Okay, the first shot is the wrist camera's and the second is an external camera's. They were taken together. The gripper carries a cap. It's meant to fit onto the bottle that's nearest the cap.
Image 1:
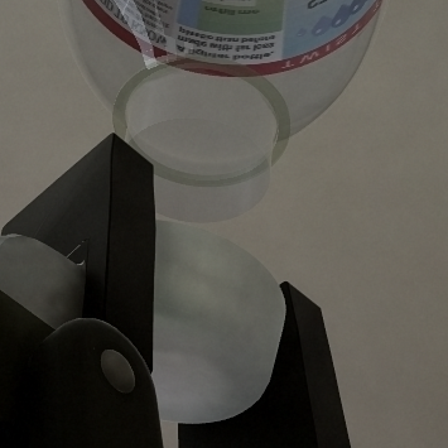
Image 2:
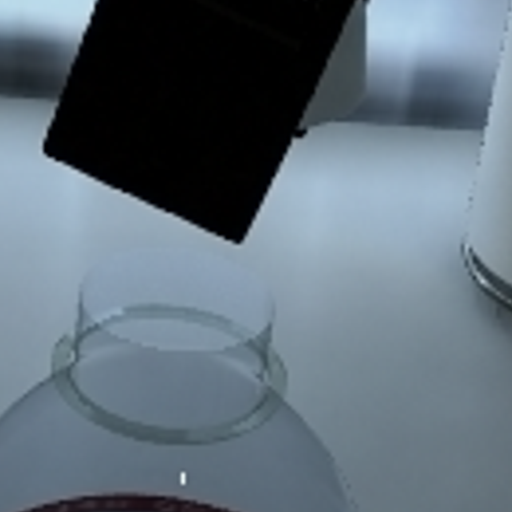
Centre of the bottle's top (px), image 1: (195, 173)
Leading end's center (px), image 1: (177, 290)
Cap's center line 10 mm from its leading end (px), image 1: (158, 356)
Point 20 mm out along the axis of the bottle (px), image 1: (181, 280)
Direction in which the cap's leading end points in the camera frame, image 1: [0.19, -0.68, 0.71]
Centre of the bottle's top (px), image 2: (177, 296)
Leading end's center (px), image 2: (232, 92)
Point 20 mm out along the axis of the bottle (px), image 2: (194, 138)
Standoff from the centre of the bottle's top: 24.9 mm
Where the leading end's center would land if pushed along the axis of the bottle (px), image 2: (208, 289)
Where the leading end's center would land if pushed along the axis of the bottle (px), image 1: (195, 153)

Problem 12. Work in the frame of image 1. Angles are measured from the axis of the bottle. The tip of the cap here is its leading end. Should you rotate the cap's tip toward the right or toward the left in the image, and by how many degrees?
Toward the left, 7°

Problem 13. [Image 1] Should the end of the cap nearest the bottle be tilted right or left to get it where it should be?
left

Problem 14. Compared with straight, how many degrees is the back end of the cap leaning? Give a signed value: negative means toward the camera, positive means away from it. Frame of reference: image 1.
+2°

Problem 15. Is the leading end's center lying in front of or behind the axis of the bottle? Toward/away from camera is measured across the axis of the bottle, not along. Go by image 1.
In front

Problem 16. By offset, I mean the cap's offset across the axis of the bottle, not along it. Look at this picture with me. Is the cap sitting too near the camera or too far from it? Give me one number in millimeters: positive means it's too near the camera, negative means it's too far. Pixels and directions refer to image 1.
+4.2 mm

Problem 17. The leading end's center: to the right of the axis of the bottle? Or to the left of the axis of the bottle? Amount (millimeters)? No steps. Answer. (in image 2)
Right, 3.5 mm

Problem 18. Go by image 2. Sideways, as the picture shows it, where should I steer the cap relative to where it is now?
Further left
